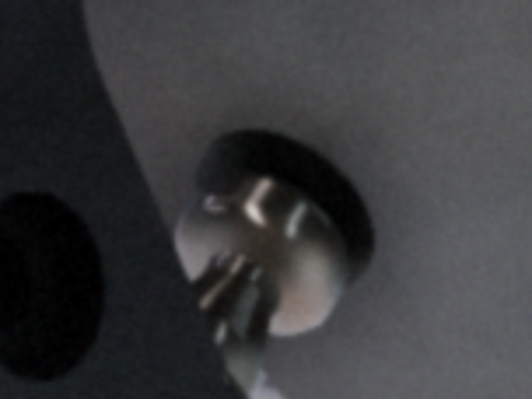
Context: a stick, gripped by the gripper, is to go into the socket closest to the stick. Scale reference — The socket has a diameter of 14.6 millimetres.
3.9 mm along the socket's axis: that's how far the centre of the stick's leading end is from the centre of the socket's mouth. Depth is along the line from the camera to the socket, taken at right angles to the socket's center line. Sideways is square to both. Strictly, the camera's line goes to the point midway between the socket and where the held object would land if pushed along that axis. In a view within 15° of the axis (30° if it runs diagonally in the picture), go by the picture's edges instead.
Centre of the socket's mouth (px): (284, 215)
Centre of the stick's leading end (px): (279, 230)
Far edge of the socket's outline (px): (249, 267)
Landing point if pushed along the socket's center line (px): (300, 199)
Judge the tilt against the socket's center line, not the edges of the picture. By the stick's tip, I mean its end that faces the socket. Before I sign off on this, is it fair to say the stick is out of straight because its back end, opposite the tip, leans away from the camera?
Yes
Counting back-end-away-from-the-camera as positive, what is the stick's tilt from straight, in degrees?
3 degrees
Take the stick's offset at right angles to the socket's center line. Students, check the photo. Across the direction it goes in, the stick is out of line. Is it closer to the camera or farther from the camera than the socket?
Closer
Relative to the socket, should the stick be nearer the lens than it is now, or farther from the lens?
Farther
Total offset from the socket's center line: 0.25 cm
